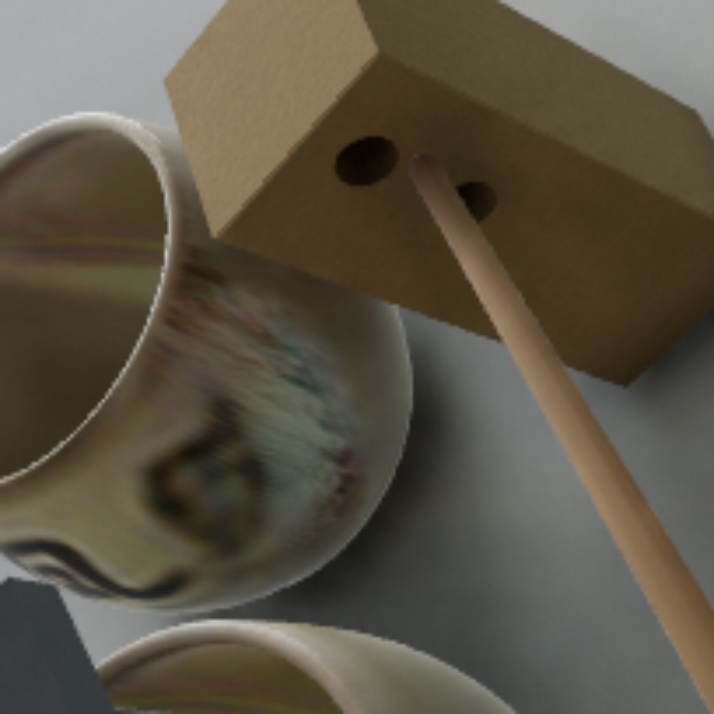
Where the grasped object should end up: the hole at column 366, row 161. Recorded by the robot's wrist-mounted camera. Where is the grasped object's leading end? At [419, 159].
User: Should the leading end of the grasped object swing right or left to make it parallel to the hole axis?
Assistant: right
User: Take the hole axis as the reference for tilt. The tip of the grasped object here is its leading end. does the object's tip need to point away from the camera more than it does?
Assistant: no
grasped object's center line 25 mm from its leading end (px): [491, 283]
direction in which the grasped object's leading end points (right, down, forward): [-0.37, -0.65, 0.67]
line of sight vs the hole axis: 46°
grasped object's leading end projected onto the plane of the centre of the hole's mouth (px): [414, 148]
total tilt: 8°
